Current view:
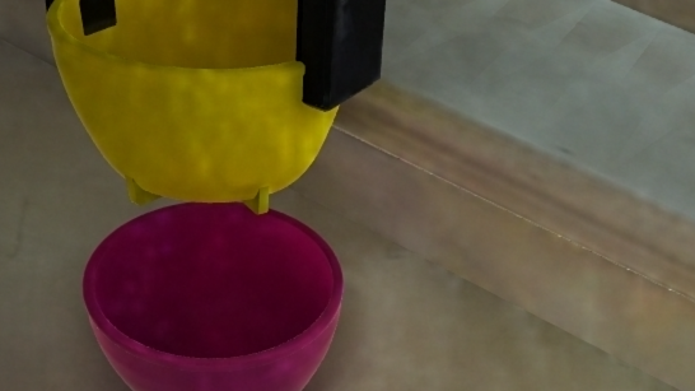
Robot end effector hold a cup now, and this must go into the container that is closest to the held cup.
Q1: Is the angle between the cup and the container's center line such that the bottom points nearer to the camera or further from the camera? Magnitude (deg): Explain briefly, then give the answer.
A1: If it were straight, the cup would be seen about 55° from end-on
It's seen about 63° from end-on
Its upper end leans 63 - 55 = 8° further from the camera, so its bottom points nearer to the camera
Final answer: Nearer, 8°
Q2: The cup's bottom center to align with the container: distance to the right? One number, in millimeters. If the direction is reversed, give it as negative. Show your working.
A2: Bottom at [213, 170], container at [216, 274]
Gap along the axis ≈ 23.2 mm
Pushed straight in, it lands at [218, 251]
Its miss has a component of 2.8 px to the right
Scale that way ≈ 4.37 px/mm
Offset = 2.8 / 4.37 = 0.6 mm
Final answer: -0.6
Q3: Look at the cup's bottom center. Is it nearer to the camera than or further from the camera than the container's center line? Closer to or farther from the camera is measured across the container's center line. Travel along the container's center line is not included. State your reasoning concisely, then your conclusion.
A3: Bottom at [213, 170], container at [216, 274]
Gap along the axis ≈ 23.2 mm
Pushed straight in, it lands at [218, 251]
Its miss has a component of 23.6 px further from the camera
Scale that way ≈ 2.74 px/mm
Offset = 23.6 / 2.74 = 8.6 mm
Final answer: Further
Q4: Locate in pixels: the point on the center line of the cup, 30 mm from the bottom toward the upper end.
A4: [205, 37]
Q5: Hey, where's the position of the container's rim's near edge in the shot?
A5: [221, 357]
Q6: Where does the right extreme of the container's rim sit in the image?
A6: [333, 271]
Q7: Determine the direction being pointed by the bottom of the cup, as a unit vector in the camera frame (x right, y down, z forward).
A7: [-0.12, 0.78, 0.61]
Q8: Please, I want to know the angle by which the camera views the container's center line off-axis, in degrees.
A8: 49°
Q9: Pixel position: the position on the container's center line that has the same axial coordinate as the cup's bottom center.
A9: [211, 193]
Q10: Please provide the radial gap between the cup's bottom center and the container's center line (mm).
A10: 8.6 mm
